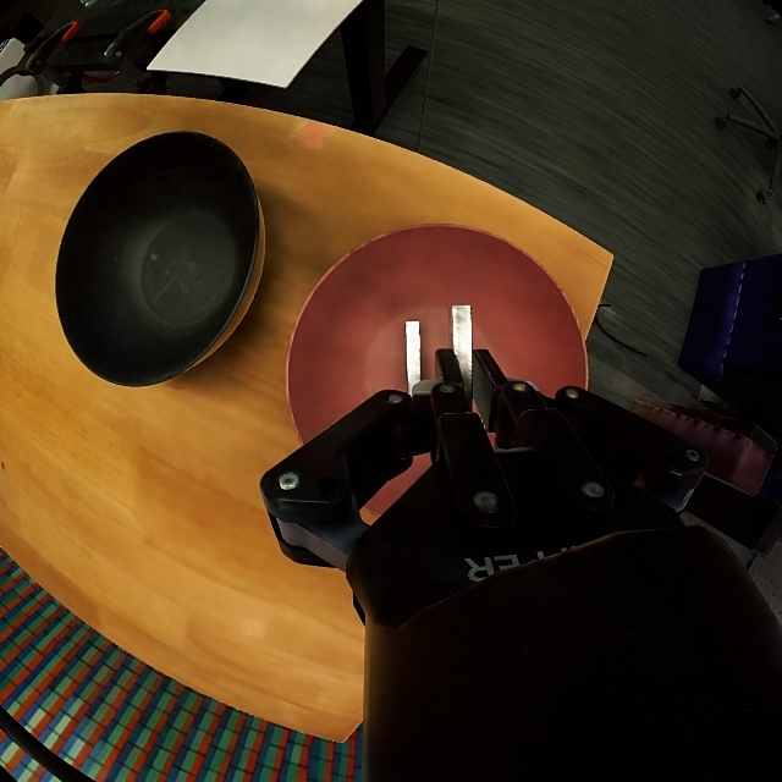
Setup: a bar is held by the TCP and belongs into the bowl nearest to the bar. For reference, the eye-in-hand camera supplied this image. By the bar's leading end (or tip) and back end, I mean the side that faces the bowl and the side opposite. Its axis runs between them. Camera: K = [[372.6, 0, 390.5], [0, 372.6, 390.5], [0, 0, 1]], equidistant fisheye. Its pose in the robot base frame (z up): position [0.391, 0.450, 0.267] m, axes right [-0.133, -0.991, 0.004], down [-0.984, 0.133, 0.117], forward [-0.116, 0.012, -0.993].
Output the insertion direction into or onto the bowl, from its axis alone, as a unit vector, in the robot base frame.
[0.00, 0.00, -1.00]
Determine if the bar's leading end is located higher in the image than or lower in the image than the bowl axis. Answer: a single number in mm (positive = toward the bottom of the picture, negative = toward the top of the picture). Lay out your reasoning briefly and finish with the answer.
Leading end at (458, 367), bowl at (445, 381)
Gap along the axis ≈ 15.9 mm
Pushed straight in, it lands at (452, 365)
Its miss has a component of 15.2 px toward the top of the picture
Scale that way ≈ 1.91 px/mm
Offset = 15.2 / 1.91 = 8.0 mm
Answer: -8.0
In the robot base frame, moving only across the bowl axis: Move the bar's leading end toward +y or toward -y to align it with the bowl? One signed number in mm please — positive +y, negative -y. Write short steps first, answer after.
Move to the right ≈ -3.7 mm, along [-0.13, -0.99, 0.00]
Move toward the bottom of the picture ≈ 8.0 mm, along [-0.99, 0.13, 0.00]
y: -3.7 × -0.99 + 8.0 × 0.13 = 4.7 mm
Answer: 4.7
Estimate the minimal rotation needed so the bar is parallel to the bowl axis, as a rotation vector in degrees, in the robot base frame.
[0, 0, 0]
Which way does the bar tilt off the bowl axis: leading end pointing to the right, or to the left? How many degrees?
right, 1 degree
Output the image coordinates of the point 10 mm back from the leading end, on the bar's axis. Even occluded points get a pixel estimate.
(462, 368)
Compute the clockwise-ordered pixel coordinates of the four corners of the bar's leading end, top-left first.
(447, 307), (466, 307), (467, 425), (449, 426)
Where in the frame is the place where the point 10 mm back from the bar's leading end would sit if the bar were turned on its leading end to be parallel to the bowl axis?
(462, 368)
